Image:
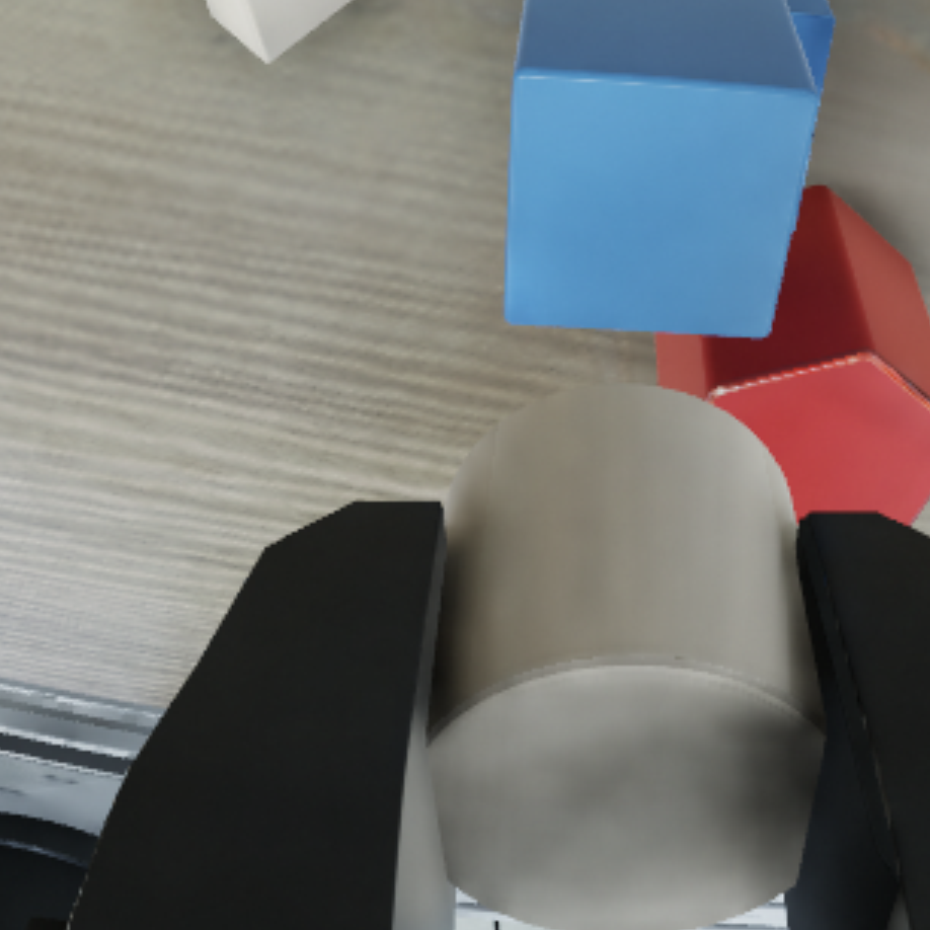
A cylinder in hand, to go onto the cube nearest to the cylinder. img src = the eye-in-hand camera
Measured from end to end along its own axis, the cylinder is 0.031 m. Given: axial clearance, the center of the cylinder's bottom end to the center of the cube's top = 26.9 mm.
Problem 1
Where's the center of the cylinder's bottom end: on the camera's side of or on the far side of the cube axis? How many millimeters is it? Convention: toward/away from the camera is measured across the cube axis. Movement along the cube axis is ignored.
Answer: 13.1 mm to the far side
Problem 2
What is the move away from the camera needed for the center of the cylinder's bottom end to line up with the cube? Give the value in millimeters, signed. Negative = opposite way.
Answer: -13.1
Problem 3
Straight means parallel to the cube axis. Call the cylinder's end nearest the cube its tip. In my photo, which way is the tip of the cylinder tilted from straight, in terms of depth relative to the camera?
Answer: Away from the camera
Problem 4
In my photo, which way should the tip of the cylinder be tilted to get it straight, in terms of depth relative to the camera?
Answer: Toward the camera
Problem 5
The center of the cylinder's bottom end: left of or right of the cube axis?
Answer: Left
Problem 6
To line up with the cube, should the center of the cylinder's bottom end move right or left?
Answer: Right
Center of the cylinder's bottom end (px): (618, 529)
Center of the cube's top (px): (652, 215)
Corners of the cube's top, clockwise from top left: (511, 68), (824, 93), (771, 343), (501, 328)
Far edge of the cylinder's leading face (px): (627, 655)
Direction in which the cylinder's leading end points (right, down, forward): [-0.06, -0.57, 0.82]
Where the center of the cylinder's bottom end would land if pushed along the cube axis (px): (613, 327)
